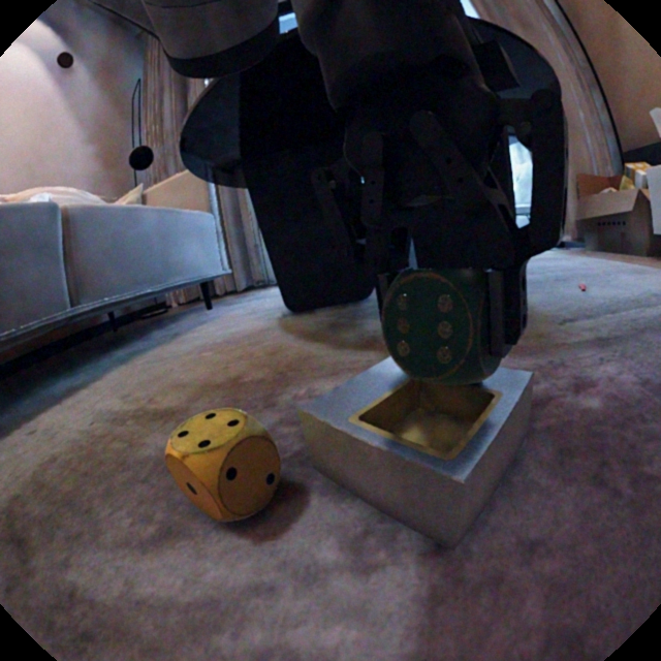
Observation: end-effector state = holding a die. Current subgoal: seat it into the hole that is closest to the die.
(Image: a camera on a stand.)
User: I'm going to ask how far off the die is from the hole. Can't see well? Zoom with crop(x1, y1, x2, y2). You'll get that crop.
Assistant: crop(310, 190, 610, 490)
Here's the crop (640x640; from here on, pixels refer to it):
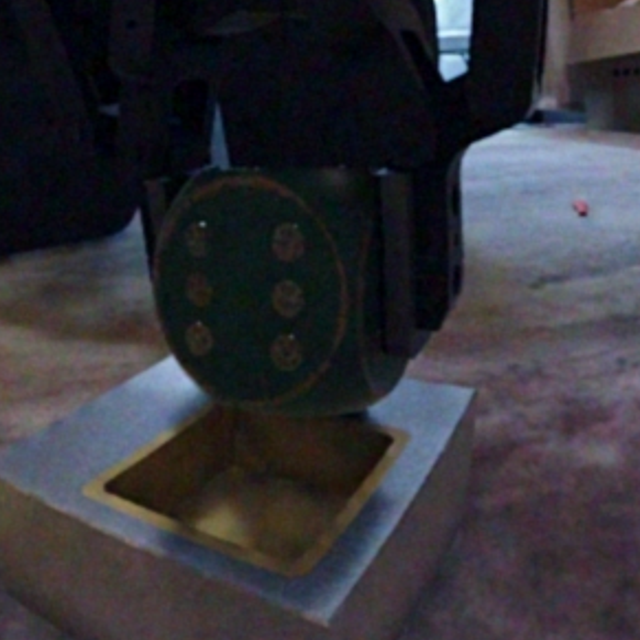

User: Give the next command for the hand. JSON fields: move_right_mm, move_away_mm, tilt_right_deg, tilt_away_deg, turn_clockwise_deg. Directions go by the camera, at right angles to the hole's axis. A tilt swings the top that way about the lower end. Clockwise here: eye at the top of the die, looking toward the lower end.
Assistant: {"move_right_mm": -9.9, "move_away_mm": -13.8, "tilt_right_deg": -5, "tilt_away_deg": -8, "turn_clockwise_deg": 1}
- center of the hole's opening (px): (253, 465)
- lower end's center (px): (293, 385)
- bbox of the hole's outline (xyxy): [96, 399, 398, 565]
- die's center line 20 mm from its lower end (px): (296, 301)
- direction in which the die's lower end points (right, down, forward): [0.04, 0.99, 0.15]
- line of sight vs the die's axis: 73.5 degrees
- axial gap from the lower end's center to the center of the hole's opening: 1.3 cm
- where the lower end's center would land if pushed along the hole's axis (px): (294, 433)
